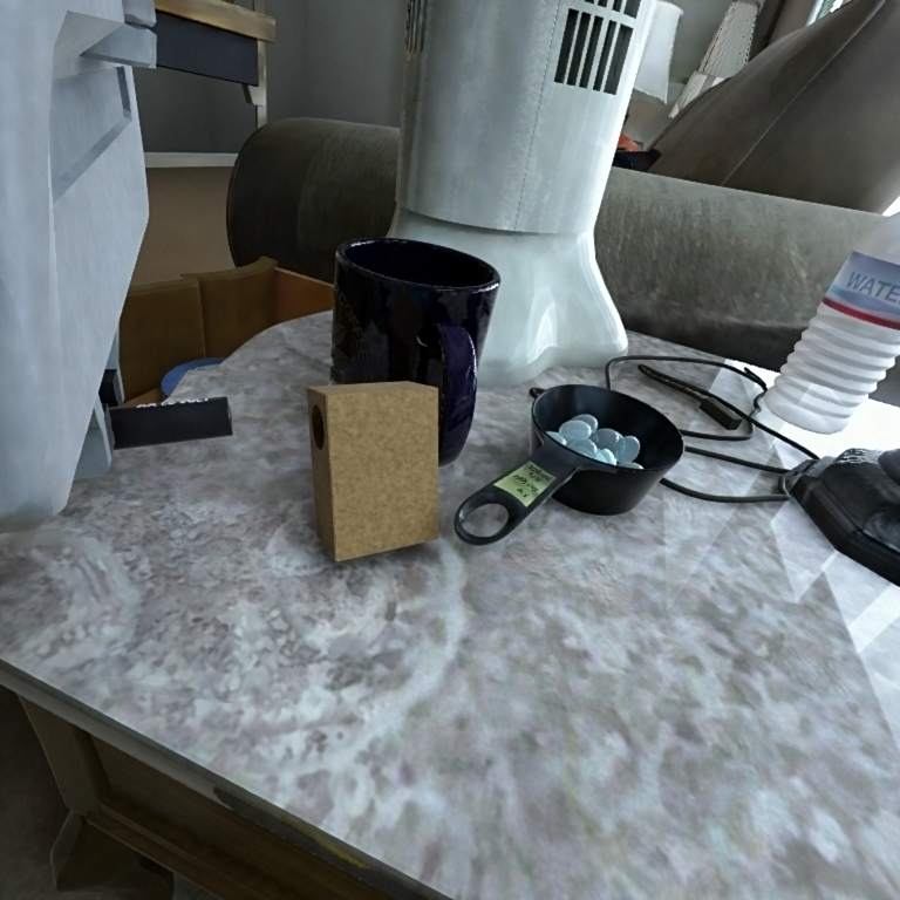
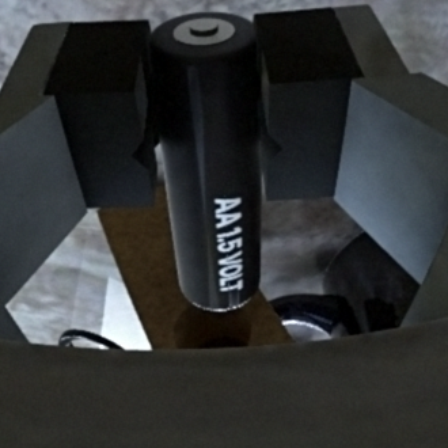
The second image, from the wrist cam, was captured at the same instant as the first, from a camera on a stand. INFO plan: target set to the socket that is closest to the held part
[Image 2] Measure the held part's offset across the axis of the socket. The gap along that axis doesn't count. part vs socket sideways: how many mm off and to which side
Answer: 4 mm, right

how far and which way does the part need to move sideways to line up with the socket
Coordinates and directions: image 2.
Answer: 4 mm left

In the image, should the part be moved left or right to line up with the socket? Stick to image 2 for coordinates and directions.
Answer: Left

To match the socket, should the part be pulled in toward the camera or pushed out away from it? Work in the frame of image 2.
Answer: Pushed out

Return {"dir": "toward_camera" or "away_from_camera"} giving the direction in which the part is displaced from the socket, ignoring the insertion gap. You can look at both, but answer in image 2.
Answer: {"dir": "toward_camera"}

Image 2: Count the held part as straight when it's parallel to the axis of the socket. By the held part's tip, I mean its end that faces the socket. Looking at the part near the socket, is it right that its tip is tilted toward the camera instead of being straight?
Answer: Yes

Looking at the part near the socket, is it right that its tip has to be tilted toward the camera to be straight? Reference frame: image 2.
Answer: No

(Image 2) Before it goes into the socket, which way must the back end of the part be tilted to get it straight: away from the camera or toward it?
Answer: The back end must be tilted 4° toward the camera.

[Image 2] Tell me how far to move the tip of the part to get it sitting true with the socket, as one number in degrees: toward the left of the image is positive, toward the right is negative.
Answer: -6°

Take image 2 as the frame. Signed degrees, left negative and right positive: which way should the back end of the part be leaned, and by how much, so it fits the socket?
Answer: -6°

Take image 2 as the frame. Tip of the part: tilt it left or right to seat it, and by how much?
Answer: Right by 6°
